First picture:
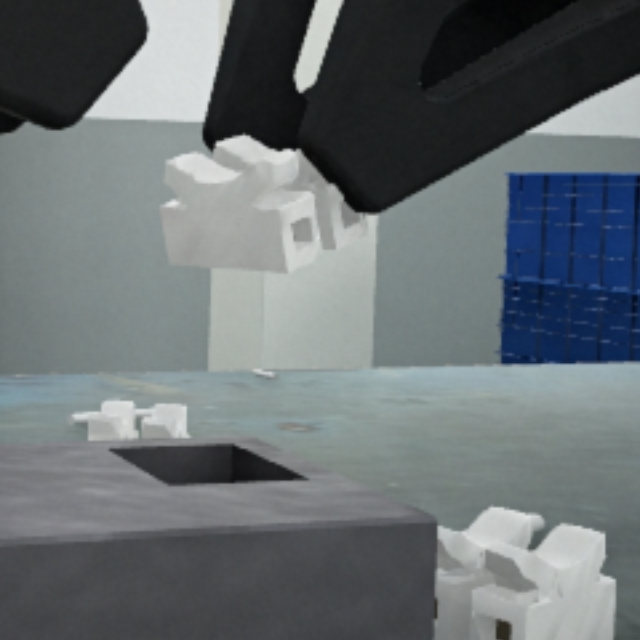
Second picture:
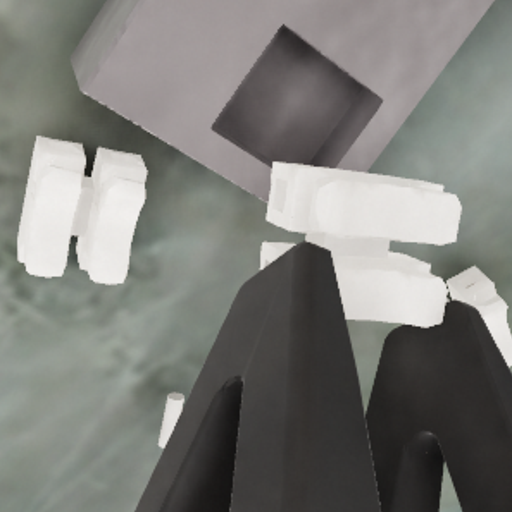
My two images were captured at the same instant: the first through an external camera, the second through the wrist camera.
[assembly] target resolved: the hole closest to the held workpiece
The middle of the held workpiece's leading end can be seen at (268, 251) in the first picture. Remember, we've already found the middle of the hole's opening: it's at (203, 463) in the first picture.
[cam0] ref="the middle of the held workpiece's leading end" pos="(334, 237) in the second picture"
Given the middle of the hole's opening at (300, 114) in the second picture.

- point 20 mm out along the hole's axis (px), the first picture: (208, 306)
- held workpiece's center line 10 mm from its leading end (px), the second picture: (371, 251)
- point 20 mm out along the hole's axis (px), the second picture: (348, 158)
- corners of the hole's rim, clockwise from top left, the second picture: (283, 22), (384, 100), (315, 195), (209, 128)
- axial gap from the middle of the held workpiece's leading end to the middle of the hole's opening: 27.1 mm
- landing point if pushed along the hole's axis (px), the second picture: (272, 163)
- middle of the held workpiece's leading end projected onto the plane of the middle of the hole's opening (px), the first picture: (261, 459)
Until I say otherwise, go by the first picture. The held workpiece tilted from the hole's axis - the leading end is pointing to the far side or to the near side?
far side
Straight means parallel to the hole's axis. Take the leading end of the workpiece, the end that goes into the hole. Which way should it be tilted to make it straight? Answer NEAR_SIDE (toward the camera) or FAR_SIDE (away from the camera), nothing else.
NEAR_SIDE
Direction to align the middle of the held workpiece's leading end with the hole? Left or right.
left
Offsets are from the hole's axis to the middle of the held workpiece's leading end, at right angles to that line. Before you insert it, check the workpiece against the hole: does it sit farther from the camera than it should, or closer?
Farther
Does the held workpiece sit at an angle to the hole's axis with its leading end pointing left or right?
right
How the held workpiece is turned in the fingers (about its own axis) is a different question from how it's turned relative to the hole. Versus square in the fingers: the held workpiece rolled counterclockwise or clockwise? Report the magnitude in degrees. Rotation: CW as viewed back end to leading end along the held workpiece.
counterclockwise, 15.0°
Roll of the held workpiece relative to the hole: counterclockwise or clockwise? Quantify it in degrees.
counterclockwise, 23.8°
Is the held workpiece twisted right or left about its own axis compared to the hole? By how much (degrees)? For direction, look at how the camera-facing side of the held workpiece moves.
right, 23.8°
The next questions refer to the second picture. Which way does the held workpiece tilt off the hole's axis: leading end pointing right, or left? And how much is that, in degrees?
left, 5.1°
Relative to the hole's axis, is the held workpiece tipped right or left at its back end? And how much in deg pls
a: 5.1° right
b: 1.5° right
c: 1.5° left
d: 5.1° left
a
